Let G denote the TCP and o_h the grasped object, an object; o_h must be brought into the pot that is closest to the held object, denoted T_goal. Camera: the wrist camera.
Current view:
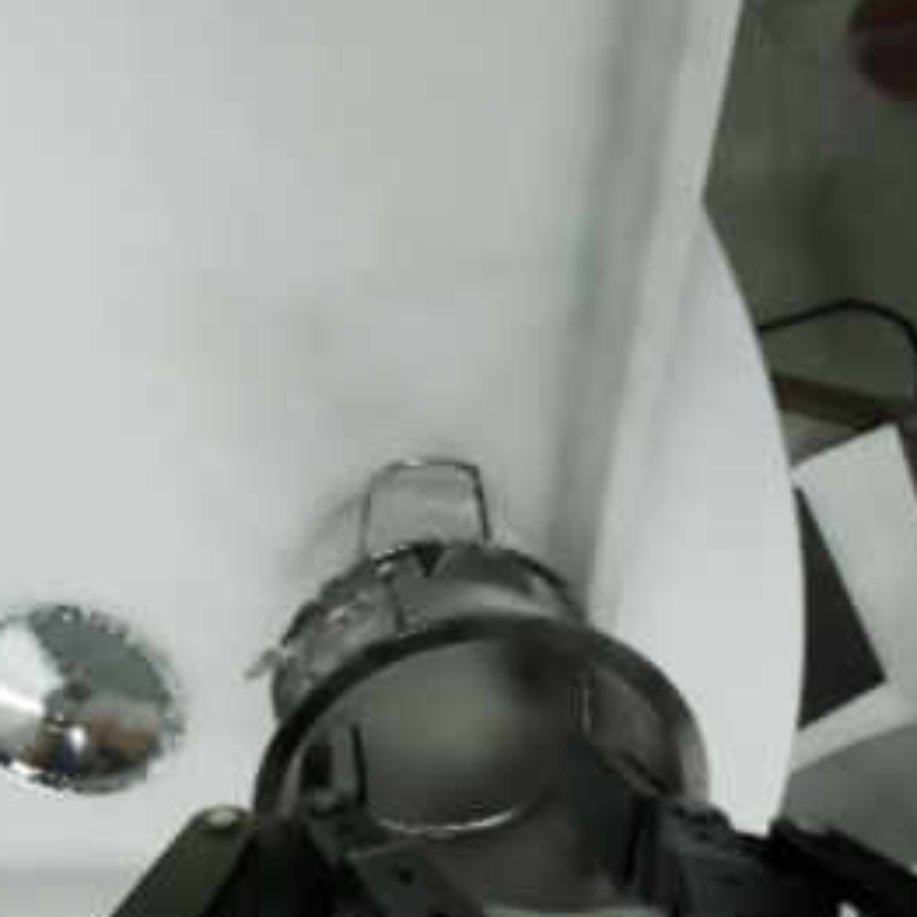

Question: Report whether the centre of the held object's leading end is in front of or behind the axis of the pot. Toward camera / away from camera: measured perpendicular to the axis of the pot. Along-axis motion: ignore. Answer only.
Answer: Behind
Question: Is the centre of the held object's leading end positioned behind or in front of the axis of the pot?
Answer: Behind
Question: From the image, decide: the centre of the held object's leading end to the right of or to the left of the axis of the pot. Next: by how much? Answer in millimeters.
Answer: Right, 0.7 mm
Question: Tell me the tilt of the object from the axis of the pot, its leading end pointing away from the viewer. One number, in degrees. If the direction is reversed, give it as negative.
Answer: 4
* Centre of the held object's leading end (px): x=445, y=717
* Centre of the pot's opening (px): x=437, y=696
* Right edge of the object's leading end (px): x=589, y=679
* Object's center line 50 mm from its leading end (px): x=485, y=842
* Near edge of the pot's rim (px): x=398, y=557
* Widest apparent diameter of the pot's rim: 313 px
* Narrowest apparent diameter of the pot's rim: 258 px
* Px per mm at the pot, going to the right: 3.5
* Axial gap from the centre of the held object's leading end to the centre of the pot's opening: 4.4 mm
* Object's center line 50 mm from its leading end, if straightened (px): x=484, y=856
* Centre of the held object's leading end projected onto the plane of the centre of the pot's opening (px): x=443, y=708
